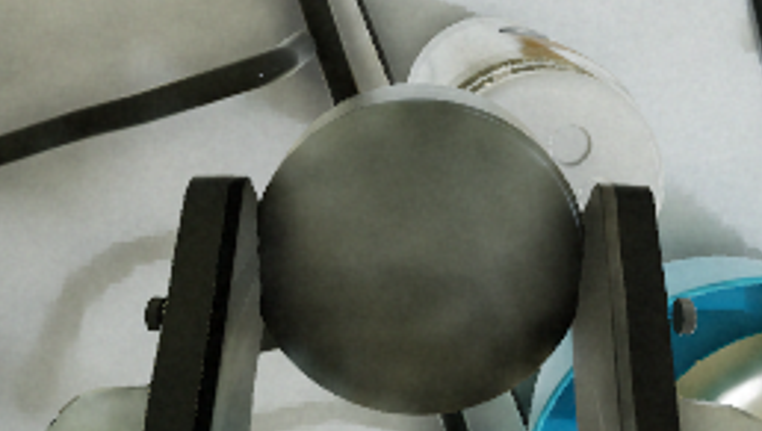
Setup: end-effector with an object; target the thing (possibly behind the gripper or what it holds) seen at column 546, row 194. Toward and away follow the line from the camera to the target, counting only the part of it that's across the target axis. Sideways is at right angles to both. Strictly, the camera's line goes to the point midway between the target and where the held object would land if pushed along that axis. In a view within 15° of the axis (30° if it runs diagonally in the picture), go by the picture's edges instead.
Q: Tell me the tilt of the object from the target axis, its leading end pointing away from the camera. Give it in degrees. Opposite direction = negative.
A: 0

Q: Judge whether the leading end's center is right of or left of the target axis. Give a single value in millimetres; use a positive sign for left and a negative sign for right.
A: +21
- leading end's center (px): (417, 235)
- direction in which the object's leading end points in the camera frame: [0.01, -0.33, 0.94]
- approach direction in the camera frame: [-0.01, -0.33, 0.94]
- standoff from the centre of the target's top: 13 mm
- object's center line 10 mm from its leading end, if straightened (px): (419, 260)
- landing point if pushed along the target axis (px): (414, 209)
